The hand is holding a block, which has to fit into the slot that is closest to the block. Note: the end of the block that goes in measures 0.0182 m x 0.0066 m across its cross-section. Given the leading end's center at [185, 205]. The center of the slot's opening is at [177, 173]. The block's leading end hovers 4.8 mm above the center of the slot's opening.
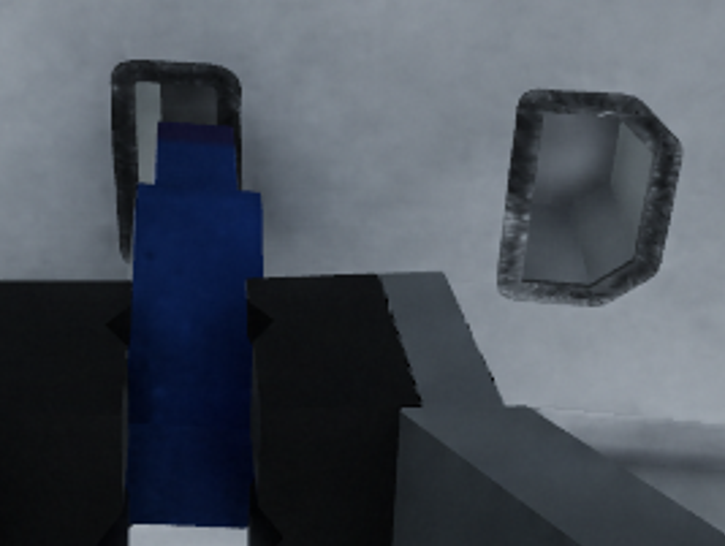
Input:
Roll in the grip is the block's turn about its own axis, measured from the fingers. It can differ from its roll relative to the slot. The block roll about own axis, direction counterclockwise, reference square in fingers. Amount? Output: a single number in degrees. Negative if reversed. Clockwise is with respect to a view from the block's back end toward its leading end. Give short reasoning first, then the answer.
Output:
Across its leading end, its midline runs from [148, 203] to [221, 207]
Square in the fingers, that would run from [148, 206] to [222, 205]
So it's rolled about 5° clockwise
So: -5

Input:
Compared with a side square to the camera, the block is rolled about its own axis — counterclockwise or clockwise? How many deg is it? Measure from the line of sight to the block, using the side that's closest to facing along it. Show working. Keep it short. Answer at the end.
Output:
Across its leading end, its midline runs from [148, 203] to [221, 207]
Square to the camera, that would run from [148, 206] to [222, 205]
So it's rolled about 6° clockwise
So: 6 deg clockwise

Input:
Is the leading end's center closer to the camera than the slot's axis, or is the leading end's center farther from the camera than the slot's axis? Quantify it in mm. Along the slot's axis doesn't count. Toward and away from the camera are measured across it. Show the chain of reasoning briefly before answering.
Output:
Leading end at [185, 205], slot at [177, 173]
Gap along the axis ≈ 4.8 mm
Pushed straight in, it lands at [193, 172]
Its miss has a component of 4.5 px closer to the camera
Scale that way ≈ 8.7 px/mm
Offset = 4.5 / 8.7 = 0.5 mm
So: 0.5 mm closer

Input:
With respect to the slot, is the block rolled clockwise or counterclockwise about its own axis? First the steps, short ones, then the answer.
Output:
Across its leading end, its midline runs from [148, 203] to [221, 207]
Matched to the slot, that would run from [148, 207] to [222, 204]
So it's rolled about 8° clockwise
So: clockwise

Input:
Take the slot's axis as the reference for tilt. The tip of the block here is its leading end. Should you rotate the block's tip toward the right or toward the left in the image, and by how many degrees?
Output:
Toward the right, 10°

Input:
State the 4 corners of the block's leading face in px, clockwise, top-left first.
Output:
[156, 120], [233, 125], [211, 284], [140, 280]

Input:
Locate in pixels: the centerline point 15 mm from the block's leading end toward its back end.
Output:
[186, 338]
